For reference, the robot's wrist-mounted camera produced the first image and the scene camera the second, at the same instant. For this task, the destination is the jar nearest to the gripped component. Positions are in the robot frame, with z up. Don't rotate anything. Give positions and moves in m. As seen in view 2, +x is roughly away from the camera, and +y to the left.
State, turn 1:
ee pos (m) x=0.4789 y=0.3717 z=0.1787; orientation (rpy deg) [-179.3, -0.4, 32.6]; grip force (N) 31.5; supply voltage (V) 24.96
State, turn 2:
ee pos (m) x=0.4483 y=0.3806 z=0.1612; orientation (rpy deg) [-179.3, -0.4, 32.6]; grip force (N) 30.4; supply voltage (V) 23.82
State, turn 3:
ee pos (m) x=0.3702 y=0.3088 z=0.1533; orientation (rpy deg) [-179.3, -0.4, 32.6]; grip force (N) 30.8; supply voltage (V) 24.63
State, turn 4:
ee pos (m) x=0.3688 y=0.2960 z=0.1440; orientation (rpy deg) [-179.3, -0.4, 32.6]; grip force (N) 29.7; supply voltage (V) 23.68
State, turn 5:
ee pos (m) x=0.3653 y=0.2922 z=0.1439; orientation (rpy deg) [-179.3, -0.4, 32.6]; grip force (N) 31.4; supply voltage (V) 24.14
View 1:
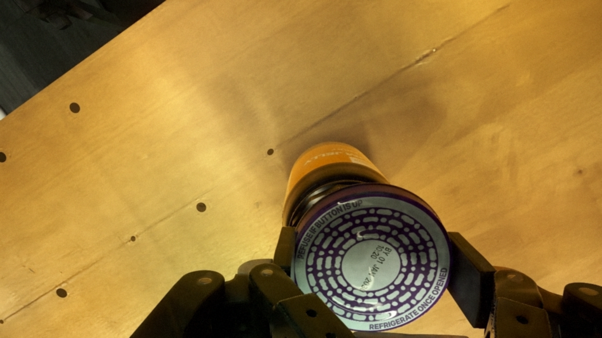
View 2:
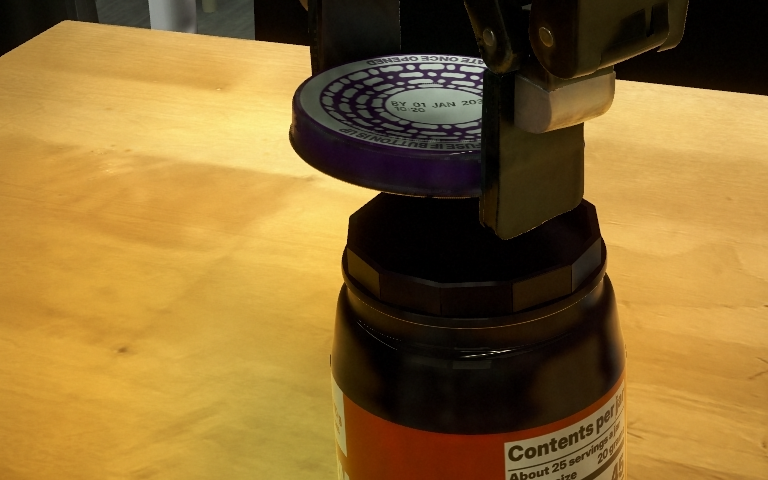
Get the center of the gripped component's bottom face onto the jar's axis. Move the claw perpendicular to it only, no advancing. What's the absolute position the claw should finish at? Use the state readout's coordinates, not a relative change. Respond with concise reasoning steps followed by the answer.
Now at x=0.3653 y=0.2922 z=0.1439
Move by x=-0.0014 y=-0.0073 z=0.0000
x: 0.3653 - 0.0014 = 0.3639
y: 0.2922 - 0.0073 = 0.2849
z: 0.1439 + 0.0000 = 0.1439
So: x=0.3639 y=0.2849 z=0.1439

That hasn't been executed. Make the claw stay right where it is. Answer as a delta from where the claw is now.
x=0.0000 y=0.0000 z=0.0000

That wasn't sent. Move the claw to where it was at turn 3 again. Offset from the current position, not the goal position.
x=0.0049 y=0.0166 z=0.0094
